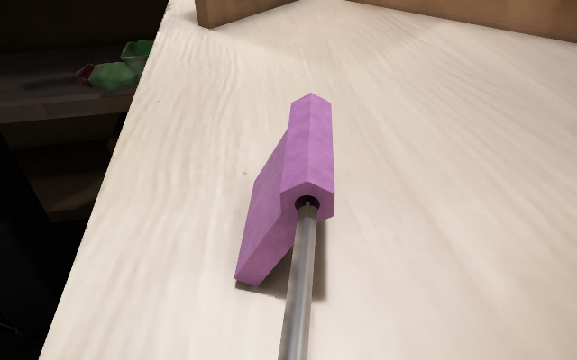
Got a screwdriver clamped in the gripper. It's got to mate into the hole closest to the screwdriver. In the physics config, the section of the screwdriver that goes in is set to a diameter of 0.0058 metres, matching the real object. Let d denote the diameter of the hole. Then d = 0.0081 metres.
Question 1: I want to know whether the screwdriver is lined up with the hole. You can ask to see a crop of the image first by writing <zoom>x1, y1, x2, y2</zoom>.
<zoom>240, 180, 370, 310</zoom>
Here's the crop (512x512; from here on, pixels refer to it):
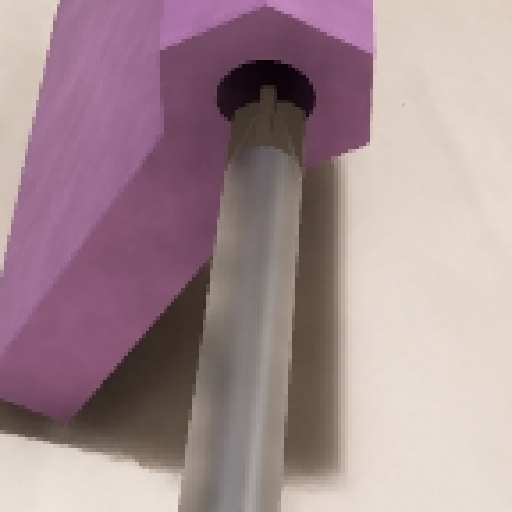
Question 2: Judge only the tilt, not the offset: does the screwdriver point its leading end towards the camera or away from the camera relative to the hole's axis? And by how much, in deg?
away, 10°
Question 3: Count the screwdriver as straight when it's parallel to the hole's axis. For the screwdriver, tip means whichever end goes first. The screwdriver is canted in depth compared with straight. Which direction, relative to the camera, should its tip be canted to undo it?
Toward the camera
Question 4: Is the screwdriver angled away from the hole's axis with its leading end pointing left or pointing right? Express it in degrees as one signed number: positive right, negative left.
2
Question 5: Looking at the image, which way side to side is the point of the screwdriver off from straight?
Right
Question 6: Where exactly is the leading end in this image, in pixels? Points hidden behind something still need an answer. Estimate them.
(270, 107)
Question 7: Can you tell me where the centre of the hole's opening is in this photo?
(266, 98)
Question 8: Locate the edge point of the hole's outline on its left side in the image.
(215, 96)
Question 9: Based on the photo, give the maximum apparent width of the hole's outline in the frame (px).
100 px
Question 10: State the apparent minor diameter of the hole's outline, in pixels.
74 px
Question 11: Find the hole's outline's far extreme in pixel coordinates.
(264, 135)
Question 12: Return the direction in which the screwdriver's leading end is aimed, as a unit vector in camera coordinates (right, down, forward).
[0.10, -0.47, 0.87]
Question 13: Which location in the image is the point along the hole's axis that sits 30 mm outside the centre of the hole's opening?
(253, 400)
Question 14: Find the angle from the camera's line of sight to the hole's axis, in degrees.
42°
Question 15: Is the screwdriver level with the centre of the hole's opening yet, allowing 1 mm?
yes
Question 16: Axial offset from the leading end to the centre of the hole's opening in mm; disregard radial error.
1.0 mm
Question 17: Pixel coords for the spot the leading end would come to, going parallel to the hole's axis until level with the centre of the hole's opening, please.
(271, 99)
